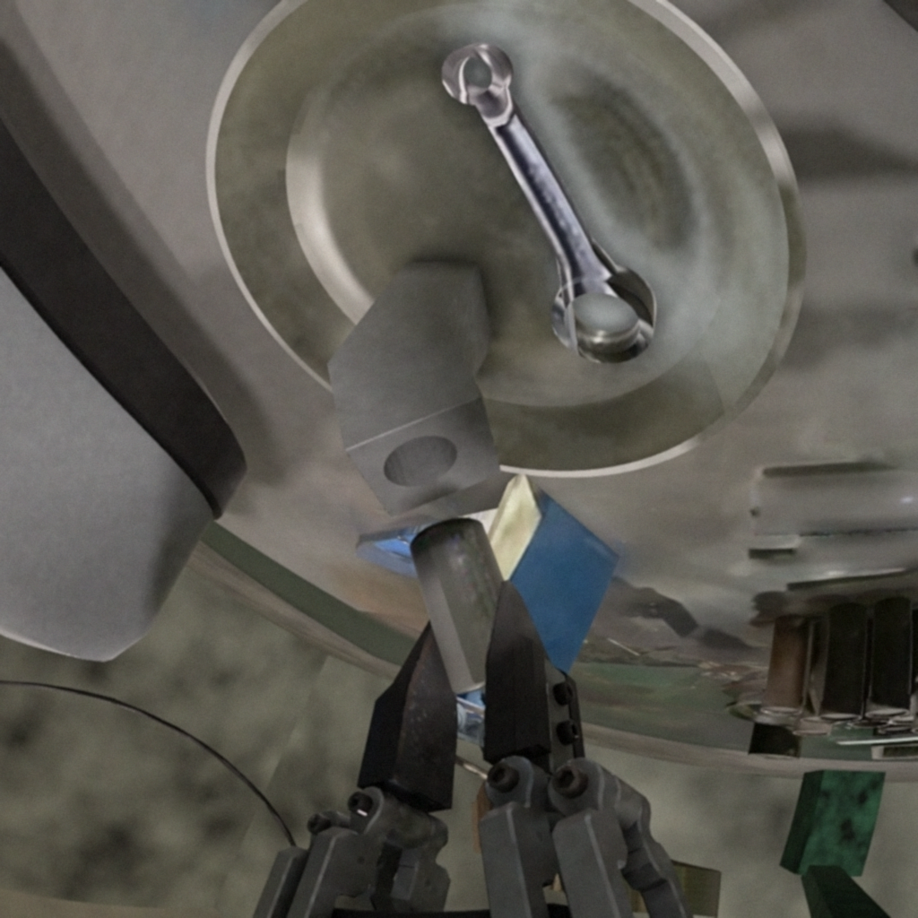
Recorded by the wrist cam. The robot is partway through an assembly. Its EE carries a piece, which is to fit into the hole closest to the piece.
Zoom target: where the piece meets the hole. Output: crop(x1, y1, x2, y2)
crop(260, 390, 620, 750)
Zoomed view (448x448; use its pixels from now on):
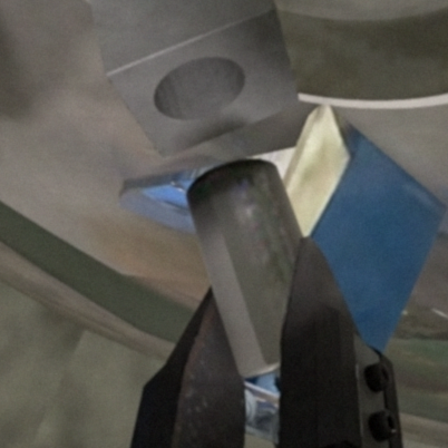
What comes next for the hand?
Swing the piece's back end 4 degrees toward the viewer, pivoting on its leading end. Then push it straight in.
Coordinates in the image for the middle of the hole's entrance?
(200, 90)
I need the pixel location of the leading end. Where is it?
(231, 181)
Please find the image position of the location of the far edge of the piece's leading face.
(237, 198)
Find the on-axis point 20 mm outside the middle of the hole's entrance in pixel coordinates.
(220, 148)
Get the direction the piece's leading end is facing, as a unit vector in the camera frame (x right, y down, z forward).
[-0.30, -0.79, 0.54]
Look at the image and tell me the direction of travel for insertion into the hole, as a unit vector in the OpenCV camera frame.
[-0.31, -0.74, 0.59]
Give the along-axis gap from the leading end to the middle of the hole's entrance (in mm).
30.1 mm
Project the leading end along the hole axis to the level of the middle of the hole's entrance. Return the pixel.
(198, 89)
